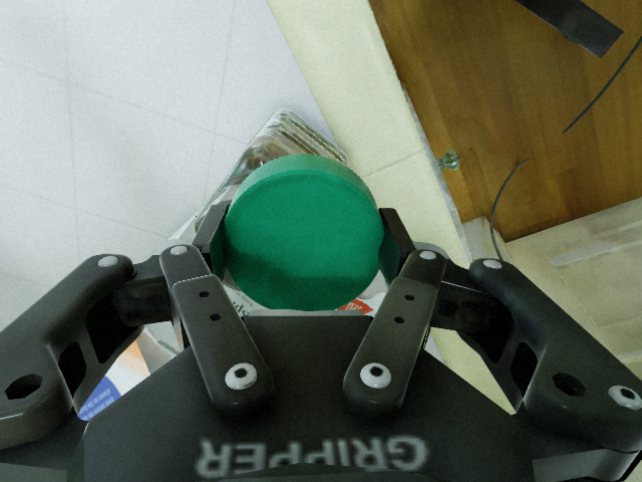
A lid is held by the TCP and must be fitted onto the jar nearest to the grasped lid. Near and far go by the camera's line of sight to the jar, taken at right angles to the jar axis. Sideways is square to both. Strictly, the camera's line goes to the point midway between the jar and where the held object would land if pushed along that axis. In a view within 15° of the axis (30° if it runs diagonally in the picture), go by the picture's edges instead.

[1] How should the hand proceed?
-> Tilt the lid's back end 6 degrees to the left and 8 degrees away from the viewer, pivoting on its leading end. Shift the lid 18.7 mm to the left and 29.5 mm away from the viewer. Then slide it straight on.
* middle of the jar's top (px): [253, 250]
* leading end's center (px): [304, 227]
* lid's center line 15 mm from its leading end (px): [304, 243]
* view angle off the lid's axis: 25 degrees
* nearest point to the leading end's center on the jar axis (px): [247, 261]
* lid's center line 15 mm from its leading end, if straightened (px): [299, 246]
